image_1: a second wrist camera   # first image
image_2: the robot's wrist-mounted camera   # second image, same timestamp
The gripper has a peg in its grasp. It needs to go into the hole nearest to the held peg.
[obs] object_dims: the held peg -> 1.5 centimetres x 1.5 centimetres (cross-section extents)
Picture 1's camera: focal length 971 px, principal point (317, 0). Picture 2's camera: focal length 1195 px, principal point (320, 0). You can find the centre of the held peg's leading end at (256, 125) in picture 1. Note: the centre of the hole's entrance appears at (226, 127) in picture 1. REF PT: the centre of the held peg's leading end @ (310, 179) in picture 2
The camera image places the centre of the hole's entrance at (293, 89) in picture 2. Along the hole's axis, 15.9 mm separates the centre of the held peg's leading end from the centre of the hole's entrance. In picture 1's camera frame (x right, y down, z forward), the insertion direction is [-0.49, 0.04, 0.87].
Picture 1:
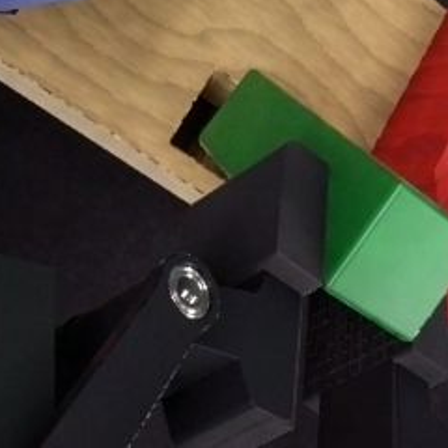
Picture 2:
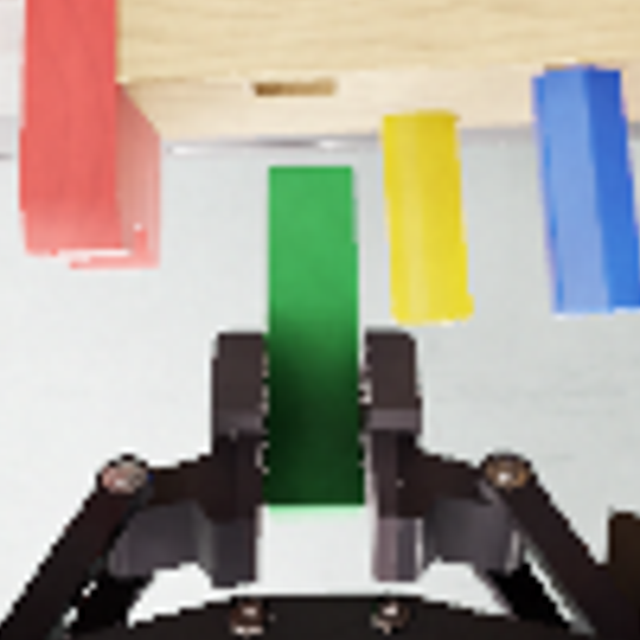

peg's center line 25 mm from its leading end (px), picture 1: (313, 178)
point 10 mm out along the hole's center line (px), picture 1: (250, 132)
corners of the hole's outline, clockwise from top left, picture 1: (216, 67), (279, 114), (236, 187), (169, 142)
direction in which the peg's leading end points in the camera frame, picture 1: [-0.38, -0.18, 0.91]
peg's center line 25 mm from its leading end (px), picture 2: (312, 323)
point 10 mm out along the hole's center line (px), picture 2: (295, 145)
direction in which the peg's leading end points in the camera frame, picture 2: [-0.02, -0.86, 0.51]
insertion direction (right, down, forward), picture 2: [-0.04, -0.96, 0.28]
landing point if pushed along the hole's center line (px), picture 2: (307, 89)
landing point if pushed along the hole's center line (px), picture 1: (217, 119)
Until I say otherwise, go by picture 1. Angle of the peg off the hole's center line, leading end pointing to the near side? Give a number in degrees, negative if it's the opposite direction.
-4
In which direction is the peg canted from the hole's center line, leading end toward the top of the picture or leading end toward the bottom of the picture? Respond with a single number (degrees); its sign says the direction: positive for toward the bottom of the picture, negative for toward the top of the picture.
-14
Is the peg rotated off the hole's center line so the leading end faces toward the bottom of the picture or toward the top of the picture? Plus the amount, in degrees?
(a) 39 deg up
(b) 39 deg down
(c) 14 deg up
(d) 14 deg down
c
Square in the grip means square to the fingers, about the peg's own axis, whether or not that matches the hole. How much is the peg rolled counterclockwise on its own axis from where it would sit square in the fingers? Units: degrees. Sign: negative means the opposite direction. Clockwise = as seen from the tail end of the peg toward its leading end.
2
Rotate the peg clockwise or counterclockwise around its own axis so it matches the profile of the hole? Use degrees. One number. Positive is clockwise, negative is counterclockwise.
0
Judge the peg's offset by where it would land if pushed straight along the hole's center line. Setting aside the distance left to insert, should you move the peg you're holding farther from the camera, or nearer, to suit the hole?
Farther
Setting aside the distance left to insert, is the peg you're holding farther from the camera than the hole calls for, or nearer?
Nearer
